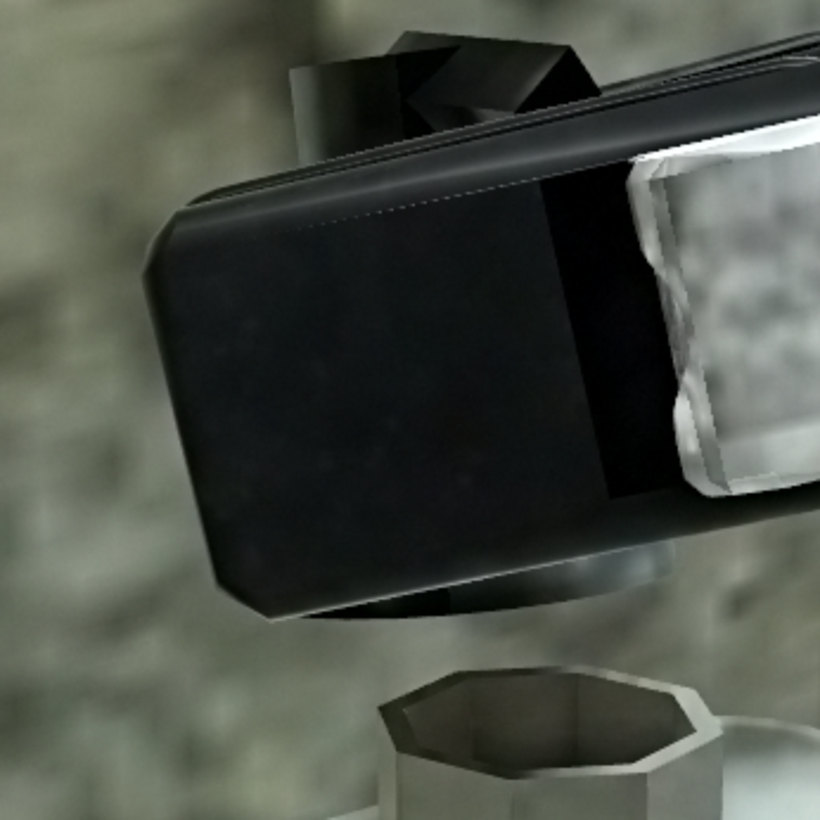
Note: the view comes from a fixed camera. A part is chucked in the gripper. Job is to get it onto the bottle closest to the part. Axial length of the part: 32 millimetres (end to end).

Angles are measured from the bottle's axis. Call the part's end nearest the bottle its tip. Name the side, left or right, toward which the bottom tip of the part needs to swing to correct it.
left

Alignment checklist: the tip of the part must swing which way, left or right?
left

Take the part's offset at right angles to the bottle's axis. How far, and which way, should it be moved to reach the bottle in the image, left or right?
4.6 mm right

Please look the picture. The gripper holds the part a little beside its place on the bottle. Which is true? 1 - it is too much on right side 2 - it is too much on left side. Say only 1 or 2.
2

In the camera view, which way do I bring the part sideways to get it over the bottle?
To the right

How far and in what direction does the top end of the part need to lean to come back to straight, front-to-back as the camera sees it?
13° toward the camera

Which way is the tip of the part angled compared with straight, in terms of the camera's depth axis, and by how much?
Toward the camera, 13°

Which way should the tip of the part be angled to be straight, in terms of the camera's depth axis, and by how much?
Away from the camera, 13°
